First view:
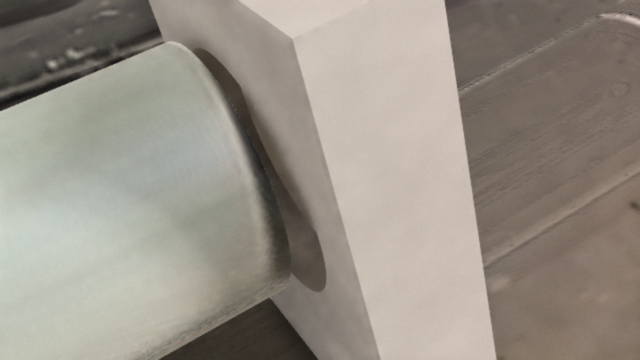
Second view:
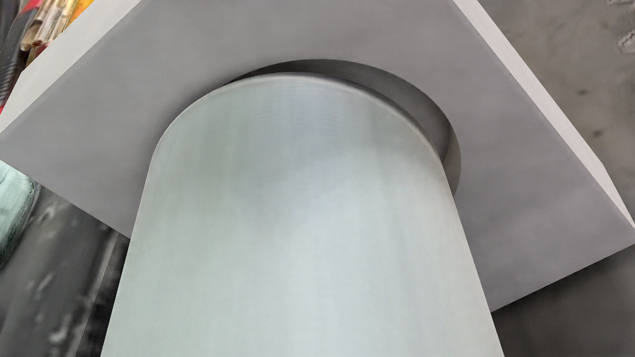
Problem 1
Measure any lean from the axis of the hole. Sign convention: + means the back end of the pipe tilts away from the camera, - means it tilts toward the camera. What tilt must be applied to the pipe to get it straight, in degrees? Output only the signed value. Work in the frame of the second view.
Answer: +5
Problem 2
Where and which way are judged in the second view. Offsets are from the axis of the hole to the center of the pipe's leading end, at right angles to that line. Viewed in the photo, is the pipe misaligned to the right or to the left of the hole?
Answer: Left
